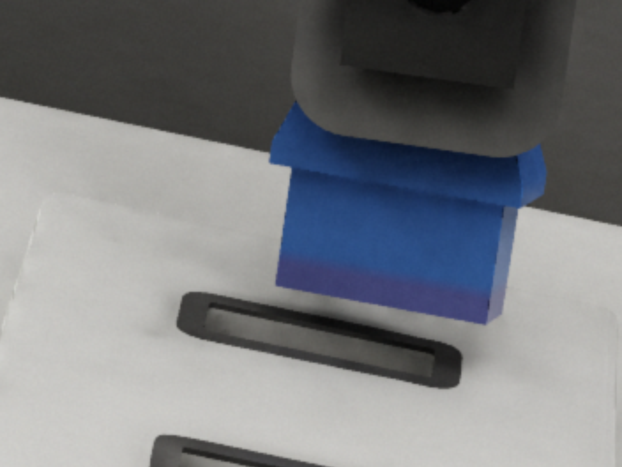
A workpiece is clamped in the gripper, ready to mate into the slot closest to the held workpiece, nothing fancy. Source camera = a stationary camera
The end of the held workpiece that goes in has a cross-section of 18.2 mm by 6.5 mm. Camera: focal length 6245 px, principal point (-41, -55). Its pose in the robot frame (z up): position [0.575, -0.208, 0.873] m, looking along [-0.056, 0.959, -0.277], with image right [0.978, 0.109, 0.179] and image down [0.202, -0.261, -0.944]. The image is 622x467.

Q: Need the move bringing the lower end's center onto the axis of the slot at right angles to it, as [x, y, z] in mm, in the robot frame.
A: [-4.9, -2.1, 0.0]
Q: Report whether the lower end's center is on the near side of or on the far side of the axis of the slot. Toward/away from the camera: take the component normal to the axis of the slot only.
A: far side
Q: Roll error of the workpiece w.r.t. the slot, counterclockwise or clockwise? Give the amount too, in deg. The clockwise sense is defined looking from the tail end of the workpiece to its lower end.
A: 11.4° clockwise
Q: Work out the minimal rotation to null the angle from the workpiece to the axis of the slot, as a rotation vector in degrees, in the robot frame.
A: [8, 3, 0]
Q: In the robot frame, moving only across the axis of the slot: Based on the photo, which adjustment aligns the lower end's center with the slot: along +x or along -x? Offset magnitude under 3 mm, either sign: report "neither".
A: -x
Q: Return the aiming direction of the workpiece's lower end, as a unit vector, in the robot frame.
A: [0.06, -0.15, -0.99]
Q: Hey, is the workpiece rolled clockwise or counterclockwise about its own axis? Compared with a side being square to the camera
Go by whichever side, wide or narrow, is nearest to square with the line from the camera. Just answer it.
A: clockwise
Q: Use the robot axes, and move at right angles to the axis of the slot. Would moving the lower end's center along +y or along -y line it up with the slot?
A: -y
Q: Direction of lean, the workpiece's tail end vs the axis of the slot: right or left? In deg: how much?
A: 3.6° left
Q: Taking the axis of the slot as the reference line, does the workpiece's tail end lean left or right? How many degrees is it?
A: 3.6° left
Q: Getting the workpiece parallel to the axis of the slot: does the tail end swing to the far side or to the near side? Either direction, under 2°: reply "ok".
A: near side
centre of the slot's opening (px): (320, 339)
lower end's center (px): (388, 300)
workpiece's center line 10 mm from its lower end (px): (406, 182)
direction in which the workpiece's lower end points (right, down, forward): [-0.13, 0.98, 0.13]
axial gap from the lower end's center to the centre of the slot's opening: 3.9 mm
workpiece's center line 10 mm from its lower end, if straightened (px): (412, 187)
